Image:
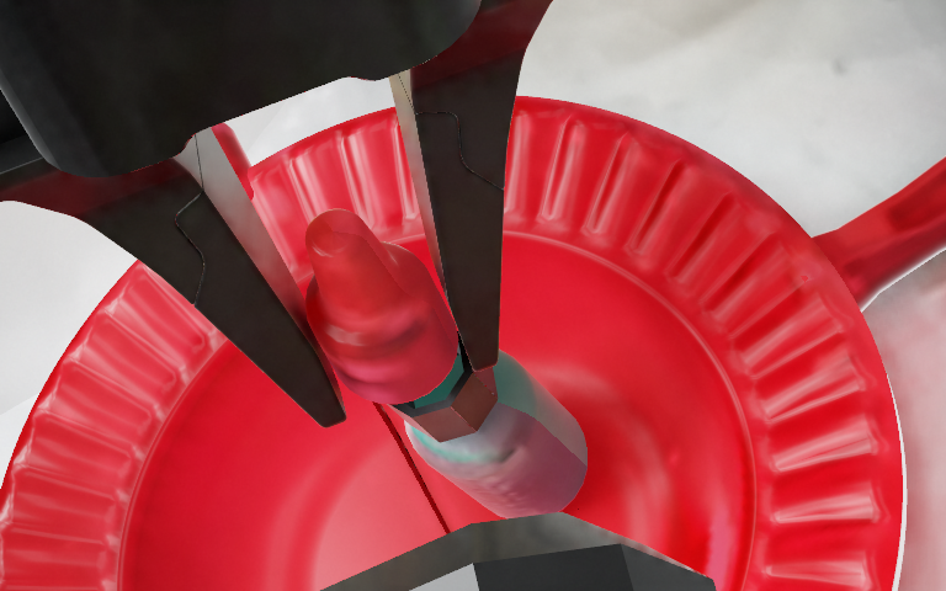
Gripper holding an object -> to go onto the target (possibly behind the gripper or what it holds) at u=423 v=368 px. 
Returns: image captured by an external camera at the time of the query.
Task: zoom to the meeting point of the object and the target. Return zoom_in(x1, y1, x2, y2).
zoom_in(220, 250, 550, 580)
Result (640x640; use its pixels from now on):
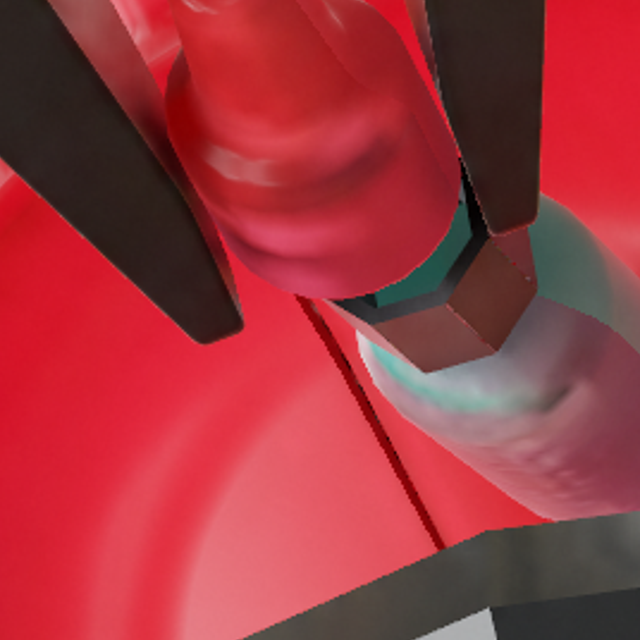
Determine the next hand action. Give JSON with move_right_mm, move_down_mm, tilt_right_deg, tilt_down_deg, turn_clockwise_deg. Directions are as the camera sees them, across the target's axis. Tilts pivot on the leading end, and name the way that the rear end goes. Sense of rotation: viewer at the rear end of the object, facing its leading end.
{"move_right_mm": 2.7, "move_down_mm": 1.7, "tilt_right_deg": -7, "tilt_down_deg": 10, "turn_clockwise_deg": 0}
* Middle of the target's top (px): [392, 229]
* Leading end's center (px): [340, 191]
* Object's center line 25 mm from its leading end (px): [262, 22]
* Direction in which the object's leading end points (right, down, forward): [0.20, 0.54, 0.82]
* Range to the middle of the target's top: 28.6 cm
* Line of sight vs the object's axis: 34.4°
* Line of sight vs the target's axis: 29.3°
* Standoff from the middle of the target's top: 5.2 mm
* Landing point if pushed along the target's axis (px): [362, 213]
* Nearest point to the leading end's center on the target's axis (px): [370, 207]
